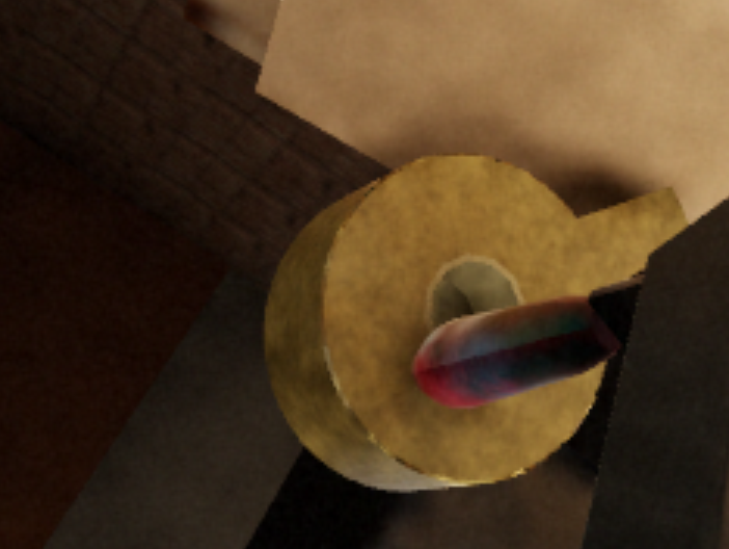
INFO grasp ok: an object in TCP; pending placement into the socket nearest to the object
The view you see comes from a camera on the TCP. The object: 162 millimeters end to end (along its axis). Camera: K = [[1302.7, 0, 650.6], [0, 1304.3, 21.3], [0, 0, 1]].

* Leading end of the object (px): (434, 370)
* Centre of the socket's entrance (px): (476, 311)
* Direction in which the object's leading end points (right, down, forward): [-0.59, 0.32, 0.74]
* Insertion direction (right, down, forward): [-0.58, 0.32, 0.75]
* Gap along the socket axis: 1.1 mm
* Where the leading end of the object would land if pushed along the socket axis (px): (432, 371)
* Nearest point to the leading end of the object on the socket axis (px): (478, 310)
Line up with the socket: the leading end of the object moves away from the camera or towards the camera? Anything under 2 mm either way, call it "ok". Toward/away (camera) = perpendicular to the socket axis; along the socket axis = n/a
Away
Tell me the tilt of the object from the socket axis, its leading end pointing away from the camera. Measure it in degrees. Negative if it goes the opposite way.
-1
